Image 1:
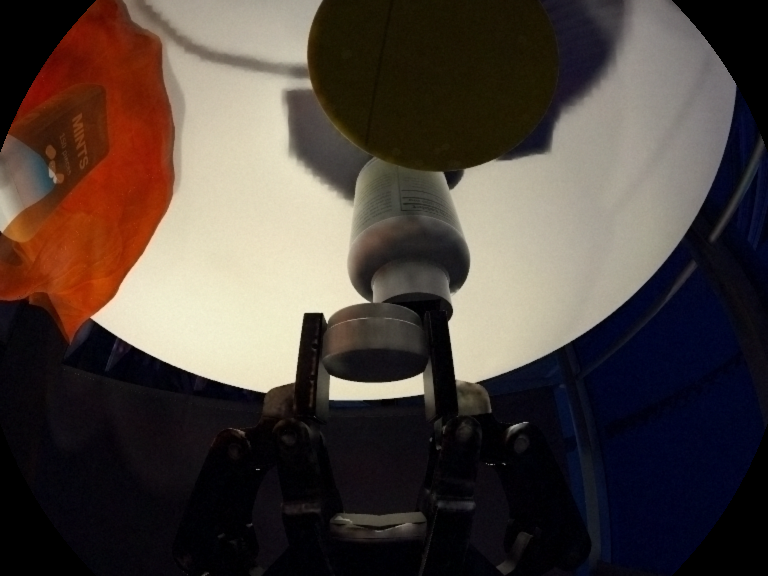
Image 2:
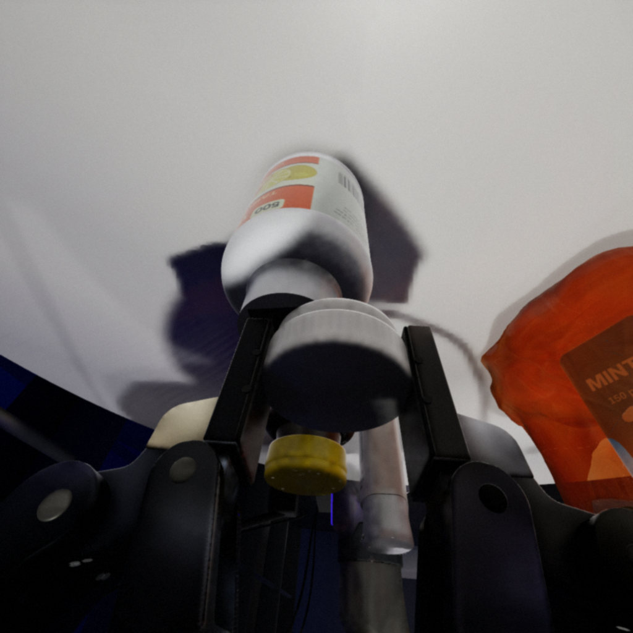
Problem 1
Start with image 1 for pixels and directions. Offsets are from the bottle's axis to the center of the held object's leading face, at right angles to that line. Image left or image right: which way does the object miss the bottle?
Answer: Image left

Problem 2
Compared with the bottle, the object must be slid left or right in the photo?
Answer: Right

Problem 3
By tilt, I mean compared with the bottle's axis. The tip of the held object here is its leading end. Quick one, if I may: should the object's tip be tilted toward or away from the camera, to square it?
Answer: Away

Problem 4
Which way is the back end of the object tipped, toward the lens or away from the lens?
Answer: Away from the lens

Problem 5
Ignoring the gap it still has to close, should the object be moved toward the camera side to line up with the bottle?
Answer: No

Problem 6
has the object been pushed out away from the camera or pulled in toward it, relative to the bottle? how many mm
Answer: pulled in toward the camera, 0.8 mm
